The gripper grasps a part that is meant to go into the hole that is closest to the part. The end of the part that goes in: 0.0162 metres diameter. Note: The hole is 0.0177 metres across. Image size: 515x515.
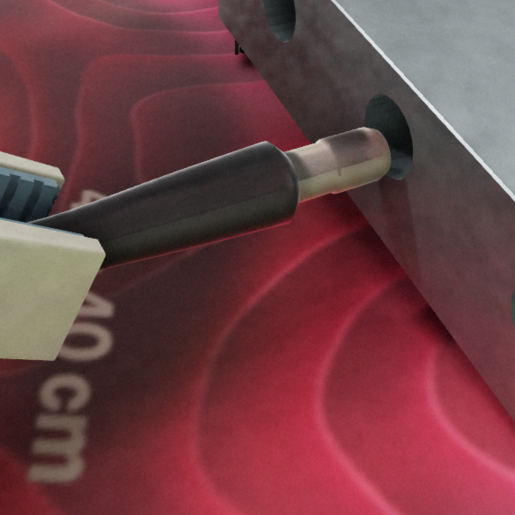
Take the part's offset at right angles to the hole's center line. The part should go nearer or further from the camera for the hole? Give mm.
Nearer, 1.9 mm.
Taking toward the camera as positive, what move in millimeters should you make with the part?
1.9 mm
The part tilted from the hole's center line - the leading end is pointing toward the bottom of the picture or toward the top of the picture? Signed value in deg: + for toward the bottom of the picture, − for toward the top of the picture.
0
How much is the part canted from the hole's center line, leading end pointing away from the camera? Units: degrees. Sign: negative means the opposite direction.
0
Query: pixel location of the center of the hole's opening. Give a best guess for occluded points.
(387, 137)
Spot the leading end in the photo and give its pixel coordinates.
(378, 151)
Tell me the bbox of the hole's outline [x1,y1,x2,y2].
[364, 93, 413, 179]
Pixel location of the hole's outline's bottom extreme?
(400, 179)
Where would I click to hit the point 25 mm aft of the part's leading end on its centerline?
(267, 183)
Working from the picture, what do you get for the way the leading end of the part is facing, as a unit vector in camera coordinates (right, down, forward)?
[0.88, -0.25, 0.41]
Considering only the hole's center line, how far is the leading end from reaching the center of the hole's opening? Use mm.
1.9 mm
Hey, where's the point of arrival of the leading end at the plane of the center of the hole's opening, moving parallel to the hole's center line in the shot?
(386, 149)
